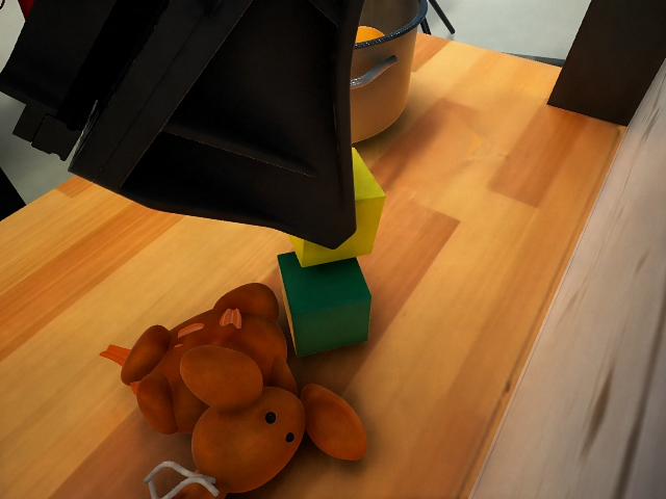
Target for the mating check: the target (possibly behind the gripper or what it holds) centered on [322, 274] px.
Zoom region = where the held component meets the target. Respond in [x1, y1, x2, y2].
[250, 110, 490, 350]
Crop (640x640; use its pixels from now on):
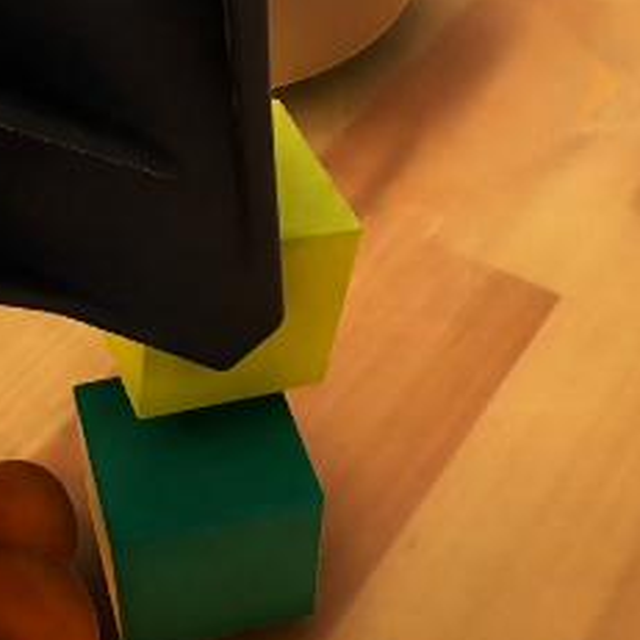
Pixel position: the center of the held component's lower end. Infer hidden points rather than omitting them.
(198, 330)
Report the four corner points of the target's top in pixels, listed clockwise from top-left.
(70, 382), (267, 344), (328, 499), (109, 546)
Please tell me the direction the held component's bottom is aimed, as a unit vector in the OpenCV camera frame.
[-0.11, 0.68, 0.72]
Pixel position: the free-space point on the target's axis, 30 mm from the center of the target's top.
(187, 280)
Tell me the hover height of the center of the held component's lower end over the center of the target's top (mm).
3
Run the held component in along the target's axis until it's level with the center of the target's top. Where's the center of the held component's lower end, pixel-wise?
(199, 345)
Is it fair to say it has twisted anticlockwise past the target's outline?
Yes
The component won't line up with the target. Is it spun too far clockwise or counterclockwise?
It's spun 6° too far counterclockwise.
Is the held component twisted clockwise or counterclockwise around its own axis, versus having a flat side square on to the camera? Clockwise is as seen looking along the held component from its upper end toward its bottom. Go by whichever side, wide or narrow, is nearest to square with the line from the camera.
Counterclockwise
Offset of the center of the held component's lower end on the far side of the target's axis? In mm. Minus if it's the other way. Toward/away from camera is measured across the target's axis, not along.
18
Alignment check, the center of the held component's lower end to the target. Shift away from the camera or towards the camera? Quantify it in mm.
18 mm towards
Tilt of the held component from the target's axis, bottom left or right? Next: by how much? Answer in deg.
7° left
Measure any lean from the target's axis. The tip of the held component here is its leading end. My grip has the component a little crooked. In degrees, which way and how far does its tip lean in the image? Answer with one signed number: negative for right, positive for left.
7°
